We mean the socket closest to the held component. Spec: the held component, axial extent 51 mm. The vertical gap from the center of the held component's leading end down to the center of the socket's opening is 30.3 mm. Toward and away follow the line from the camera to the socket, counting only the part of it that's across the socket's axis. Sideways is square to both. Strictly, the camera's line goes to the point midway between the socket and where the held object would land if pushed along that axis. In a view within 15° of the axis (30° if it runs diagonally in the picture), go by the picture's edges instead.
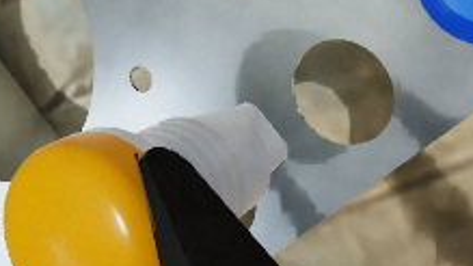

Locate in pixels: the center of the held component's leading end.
(250, 146)
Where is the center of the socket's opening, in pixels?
(341, 92)
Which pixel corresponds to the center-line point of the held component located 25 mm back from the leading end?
(169, 190)
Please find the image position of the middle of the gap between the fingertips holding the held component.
(92, 211)
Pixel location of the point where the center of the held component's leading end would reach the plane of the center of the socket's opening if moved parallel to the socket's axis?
(322, 102)
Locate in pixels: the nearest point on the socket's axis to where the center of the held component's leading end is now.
(271, 135)
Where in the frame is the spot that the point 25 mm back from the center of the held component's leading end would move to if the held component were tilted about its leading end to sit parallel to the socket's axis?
(172, 193)
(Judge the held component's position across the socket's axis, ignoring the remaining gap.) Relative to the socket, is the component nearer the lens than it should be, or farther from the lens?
Farther
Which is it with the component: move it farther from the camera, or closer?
Move it closer to the camera, 5.0 mm.
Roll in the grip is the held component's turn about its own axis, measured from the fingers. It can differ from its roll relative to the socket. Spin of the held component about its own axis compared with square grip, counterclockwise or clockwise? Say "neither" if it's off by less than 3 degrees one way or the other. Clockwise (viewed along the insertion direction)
neither
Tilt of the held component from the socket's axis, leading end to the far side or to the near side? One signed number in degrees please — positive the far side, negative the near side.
0
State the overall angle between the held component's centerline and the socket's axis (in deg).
1
